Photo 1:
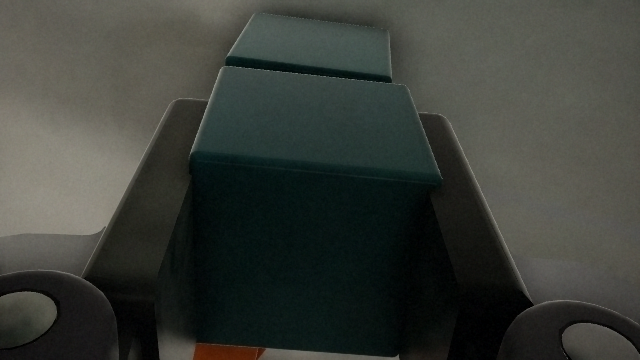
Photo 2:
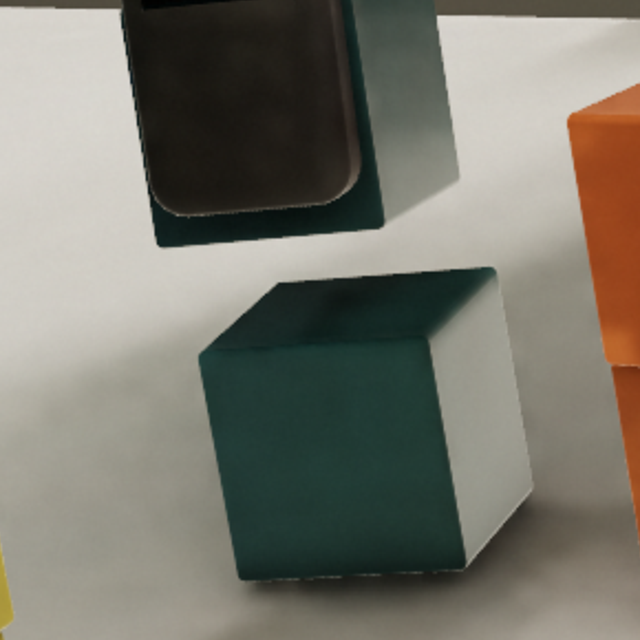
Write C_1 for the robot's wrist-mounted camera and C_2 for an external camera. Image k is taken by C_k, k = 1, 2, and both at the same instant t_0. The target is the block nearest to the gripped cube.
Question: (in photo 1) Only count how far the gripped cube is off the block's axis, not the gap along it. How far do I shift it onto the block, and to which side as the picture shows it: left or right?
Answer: 1 mm to the left
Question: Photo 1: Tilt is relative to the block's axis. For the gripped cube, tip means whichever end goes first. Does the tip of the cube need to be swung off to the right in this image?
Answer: Yes.
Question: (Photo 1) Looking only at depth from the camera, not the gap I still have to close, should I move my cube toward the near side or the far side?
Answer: Toward the far side.
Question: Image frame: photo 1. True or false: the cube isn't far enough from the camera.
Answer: True
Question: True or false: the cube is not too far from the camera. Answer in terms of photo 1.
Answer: True
